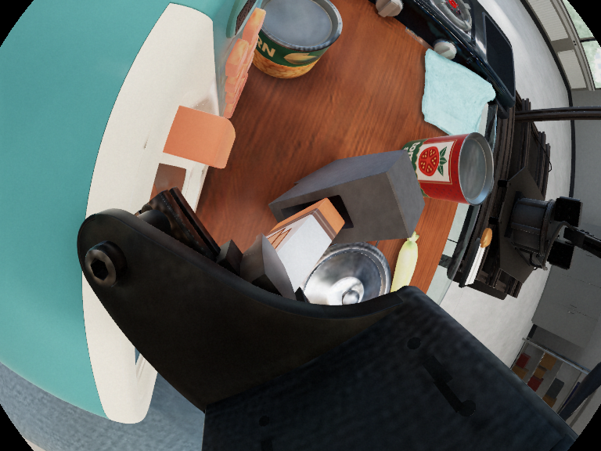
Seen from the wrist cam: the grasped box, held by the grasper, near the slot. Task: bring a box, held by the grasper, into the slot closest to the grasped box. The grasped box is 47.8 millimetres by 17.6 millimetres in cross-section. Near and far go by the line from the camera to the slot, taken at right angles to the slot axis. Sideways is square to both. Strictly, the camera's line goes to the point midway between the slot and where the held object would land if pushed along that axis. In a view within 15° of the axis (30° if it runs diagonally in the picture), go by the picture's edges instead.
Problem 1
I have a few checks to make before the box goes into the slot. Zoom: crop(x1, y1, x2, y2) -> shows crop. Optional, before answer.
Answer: crop(260, 150, 410, 300)
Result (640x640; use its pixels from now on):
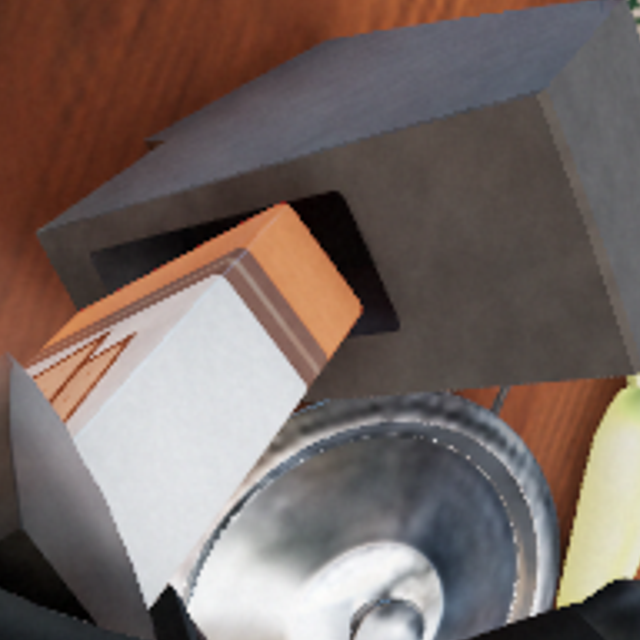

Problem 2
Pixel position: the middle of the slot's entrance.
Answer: (230, 287)

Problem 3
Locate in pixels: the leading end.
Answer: (210, 307)

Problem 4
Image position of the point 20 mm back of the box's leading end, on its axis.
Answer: (133, 395)

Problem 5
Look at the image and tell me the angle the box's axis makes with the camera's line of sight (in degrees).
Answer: 48

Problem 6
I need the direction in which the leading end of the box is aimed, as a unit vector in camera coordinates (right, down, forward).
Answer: [0.52, -0.57, 0.64]

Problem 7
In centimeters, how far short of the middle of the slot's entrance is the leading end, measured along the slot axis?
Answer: 0.5 cm

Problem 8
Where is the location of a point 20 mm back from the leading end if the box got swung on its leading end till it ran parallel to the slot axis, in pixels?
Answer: (122, 387)

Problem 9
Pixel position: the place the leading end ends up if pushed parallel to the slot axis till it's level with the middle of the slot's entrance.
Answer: (228, 290)

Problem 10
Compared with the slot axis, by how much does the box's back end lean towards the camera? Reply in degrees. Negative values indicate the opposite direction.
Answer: 1

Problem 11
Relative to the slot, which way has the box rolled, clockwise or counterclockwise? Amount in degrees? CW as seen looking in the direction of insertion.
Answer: 11 degrees counterclockwise

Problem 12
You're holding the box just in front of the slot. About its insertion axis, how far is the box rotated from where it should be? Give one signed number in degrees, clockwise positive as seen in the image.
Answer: -11°

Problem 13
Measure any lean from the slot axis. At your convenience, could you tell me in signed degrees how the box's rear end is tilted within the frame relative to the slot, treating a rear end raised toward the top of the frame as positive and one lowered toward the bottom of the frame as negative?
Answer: -5°

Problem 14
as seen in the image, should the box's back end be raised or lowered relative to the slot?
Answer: it should be raised.

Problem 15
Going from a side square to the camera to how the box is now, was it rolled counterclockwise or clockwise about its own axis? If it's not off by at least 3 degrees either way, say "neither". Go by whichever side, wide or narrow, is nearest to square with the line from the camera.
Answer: clockwise

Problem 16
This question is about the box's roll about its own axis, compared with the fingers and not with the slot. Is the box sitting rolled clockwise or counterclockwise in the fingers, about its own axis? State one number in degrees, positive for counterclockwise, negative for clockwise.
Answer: 9

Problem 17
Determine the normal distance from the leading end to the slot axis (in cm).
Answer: 0.1

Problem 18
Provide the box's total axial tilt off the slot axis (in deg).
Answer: 5
